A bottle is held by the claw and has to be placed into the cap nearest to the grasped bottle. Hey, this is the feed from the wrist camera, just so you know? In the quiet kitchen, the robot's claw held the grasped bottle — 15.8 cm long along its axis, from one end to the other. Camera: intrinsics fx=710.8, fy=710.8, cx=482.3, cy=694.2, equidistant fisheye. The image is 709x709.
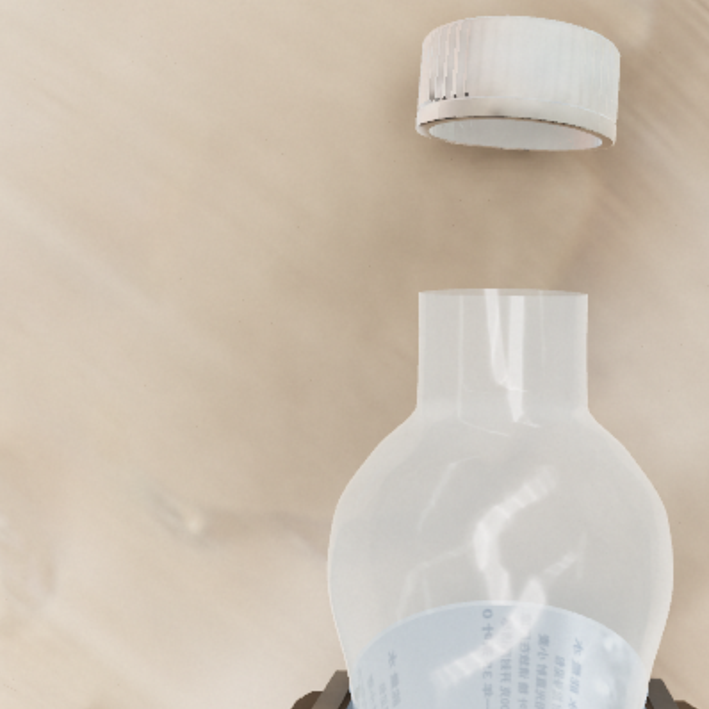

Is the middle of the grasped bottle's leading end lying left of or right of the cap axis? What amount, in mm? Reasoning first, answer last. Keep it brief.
Leading end at [503, 291], cap at [515, 135]
Gap along the axis ≈ 26.9 mm
Pushed straight in, it lands at [514, 125]
Its miss has a component of 1.6 px left
Scale that way ≈ 6.59 px/mm
Offset = 1.6 / 6.59 = 0.2 mm
So: left, 0.2 mm
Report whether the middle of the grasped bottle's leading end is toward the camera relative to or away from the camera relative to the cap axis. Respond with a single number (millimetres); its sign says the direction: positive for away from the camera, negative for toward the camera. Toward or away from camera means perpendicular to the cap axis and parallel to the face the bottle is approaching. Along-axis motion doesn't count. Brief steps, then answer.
Leading end at [503, 291], cap at [515, 135]
Gap along the axis ≈ 26.9 mm
Pushed straight in, it lands at [514, 125]
Its miss has a component of 9.9 px toward the camera
Scale that way ≈ 1.11 px/mm
Offset = 9.9 / 1.11 = 8.9 mm
So: -8.9
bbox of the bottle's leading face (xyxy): [419, 288, 587, 295]
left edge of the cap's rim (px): [428, 131]
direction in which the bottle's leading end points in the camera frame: [0.00, -0.82, -0.57]
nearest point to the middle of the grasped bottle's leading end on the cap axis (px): [504, 289]
